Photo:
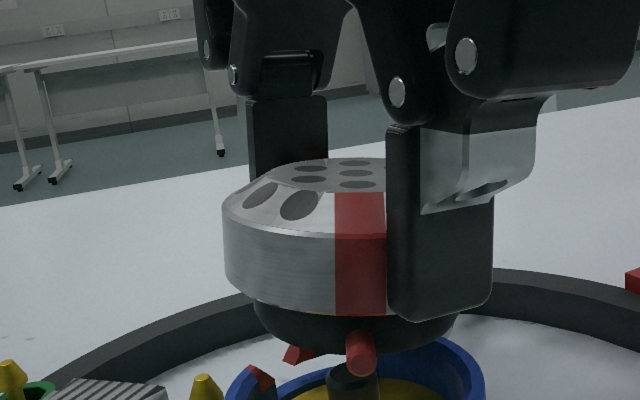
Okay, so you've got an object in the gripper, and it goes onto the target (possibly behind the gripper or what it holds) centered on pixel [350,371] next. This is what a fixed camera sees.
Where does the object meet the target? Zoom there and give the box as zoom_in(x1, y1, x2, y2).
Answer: zoom_in(150, 70, 480, 400)
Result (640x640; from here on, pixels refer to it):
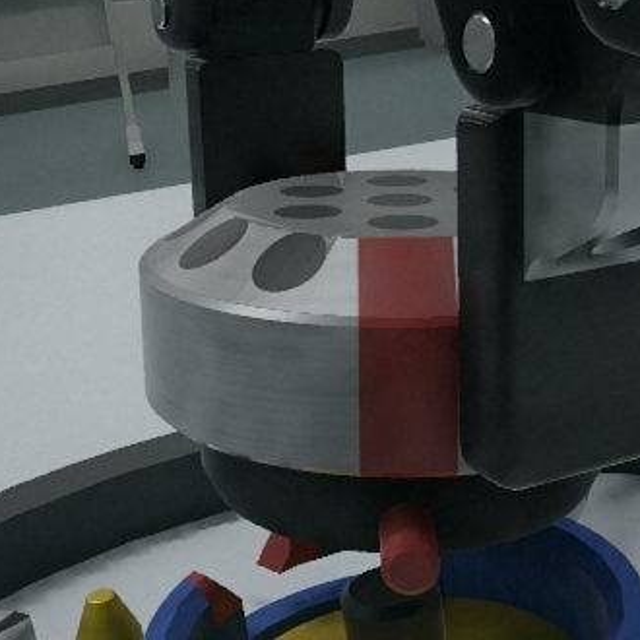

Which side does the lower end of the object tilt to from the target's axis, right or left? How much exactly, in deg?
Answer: 7 degrees left

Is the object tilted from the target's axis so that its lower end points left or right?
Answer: Left

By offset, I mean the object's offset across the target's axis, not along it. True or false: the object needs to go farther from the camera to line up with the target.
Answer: False

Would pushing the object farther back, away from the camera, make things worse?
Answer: Yes

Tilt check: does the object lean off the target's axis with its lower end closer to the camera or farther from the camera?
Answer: Closer

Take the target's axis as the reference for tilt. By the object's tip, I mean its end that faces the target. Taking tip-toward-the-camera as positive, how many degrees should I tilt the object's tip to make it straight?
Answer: -2 degrees

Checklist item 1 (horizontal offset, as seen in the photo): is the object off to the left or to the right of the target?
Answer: Right

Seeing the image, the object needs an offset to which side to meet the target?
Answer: The left
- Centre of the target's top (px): (388, 585)
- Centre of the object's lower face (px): (400, 472)
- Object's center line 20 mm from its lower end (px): (400, 320)
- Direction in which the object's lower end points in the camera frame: [0.02, 0.97, 0.23]
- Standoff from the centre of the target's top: 8 mm
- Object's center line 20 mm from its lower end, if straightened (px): (381, 323)
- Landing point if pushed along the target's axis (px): (408, 531)
